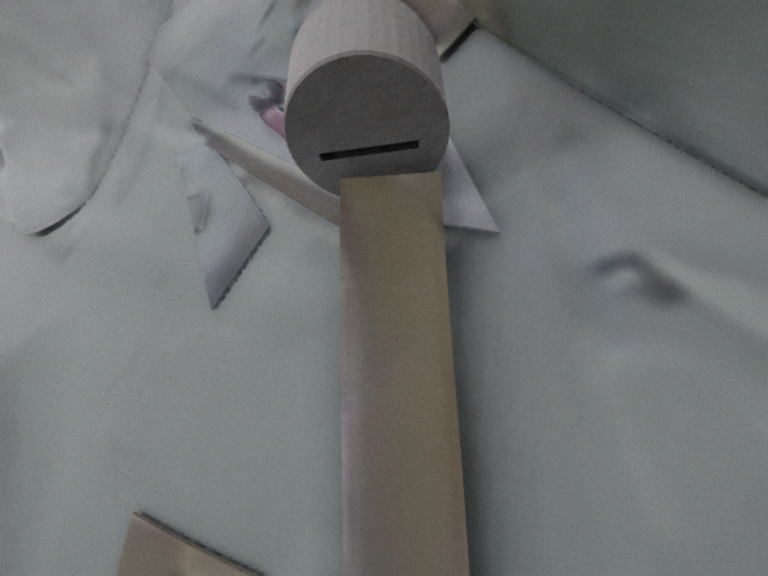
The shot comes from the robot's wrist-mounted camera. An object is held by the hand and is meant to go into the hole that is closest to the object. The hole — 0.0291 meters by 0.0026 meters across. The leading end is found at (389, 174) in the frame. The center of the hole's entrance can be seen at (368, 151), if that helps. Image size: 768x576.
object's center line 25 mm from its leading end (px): (393, 263)
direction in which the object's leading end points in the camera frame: [-0.04, -0.98, 0.17]
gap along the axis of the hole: 9.7 mm
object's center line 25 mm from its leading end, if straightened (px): (394, 258)
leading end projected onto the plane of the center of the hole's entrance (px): (388, 147)
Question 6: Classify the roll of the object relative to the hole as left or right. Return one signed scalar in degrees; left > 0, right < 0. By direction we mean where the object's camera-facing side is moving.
0
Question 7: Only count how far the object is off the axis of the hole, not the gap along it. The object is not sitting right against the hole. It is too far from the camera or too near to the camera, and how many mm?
Too near to the camera, by 1.1 mm.
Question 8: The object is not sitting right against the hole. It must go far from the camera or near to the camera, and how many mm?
Far from the camera, by 1.1 mm.
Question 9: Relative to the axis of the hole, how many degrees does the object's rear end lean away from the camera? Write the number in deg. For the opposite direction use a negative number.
7
